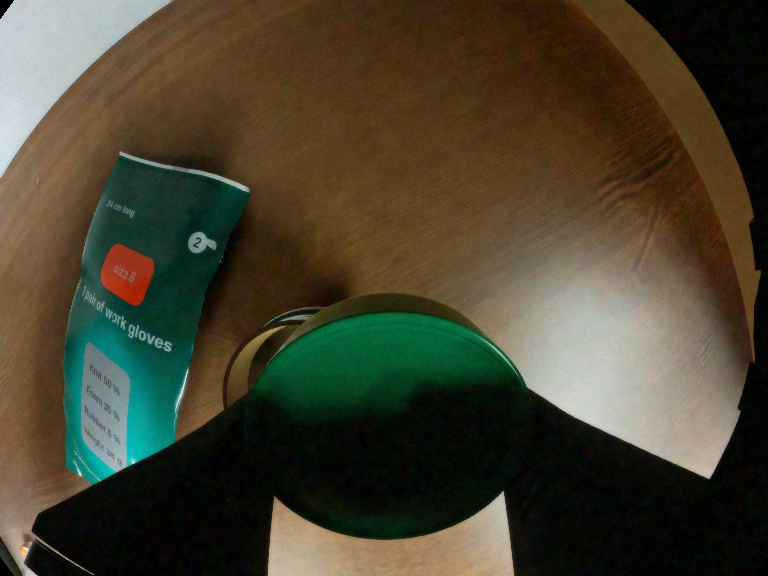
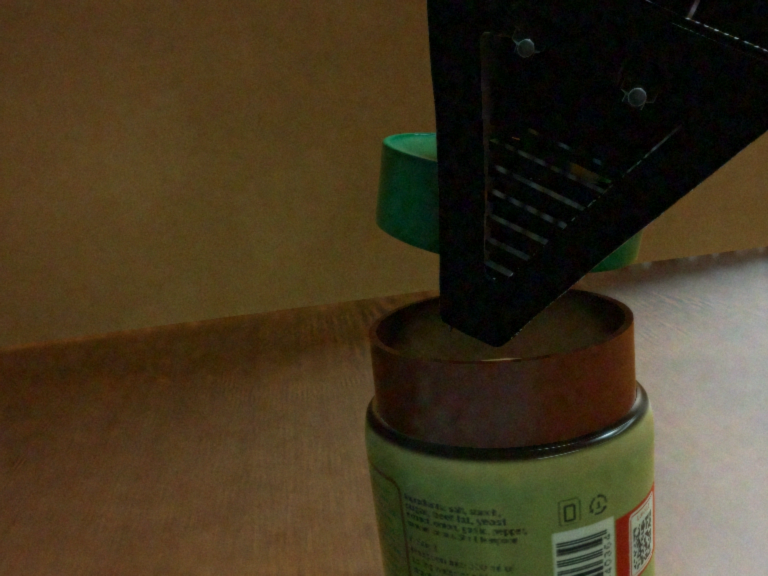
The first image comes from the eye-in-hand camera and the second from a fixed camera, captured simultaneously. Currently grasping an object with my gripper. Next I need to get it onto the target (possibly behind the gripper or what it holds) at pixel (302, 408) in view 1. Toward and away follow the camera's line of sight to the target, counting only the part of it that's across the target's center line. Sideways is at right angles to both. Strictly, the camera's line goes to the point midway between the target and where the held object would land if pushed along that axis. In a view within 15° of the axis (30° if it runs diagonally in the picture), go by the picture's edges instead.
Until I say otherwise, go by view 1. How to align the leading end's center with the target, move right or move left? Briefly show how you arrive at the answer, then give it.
Leading end at [387, 410], target at [302, 408]
Gap along the axis ≈ 14.5 mm
Pushed straight on, it lands at [387, 395]
Its miss has a component of 75.1 px right
Scale that way ≈ 3.12 px/mm
Offset = 75.1 / 3.12 = 24.1 mm
Answer: Left
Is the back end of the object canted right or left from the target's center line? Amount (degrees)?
Right, 5°
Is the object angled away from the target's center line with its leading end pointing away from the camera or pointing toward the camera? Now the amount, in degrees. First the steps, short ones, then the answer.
Leading end at [387, 410]
20 mm back along its center line: [390, 457]
If it were straight, that would be at [389, 440]
The difference has a component of 16.5 px away from the camera
At about 4.07 px/mm, that's 16.5 / 4.07 = 4.1 mm
Its back end leans asin(4.1 / 20) = 12° that way, so its leading end points toward the camera
Answer: Toward, 12°
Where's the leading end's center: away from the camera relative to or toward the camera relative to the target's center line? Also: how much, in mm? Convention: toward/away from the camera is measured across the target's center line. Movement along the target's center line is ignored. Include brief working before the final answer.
View 1: leading end at [387, 410], target at [302, 408]
View 2: leading end at [504, 233], target at [497, 319]
Let g be the gap along the axis, d the offset away from view 1's camera, and s the offset to the right in view 1
s ≈ 24.0 mm
In view 1 it looks -13.1 mm out along the axis: 0.4 g + 0.88 d - 0.25 s = -13.1
In view 2 it looks 21.8 mm out along the axis: 0.96 g - 0.17 d + 0.22 s = 21.8
Solving: g = 14.6 mm, d = -14.7 mm
Answer: Toward, 14.7 mm
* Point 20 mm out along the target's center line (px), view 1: [285, 431]
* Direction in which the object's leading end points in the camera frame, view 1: [-0.02, -0.18, 0.98]
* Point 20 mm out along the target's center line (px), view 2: [491, 233]
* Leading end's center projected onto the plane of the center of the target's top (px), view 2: [507, 288]
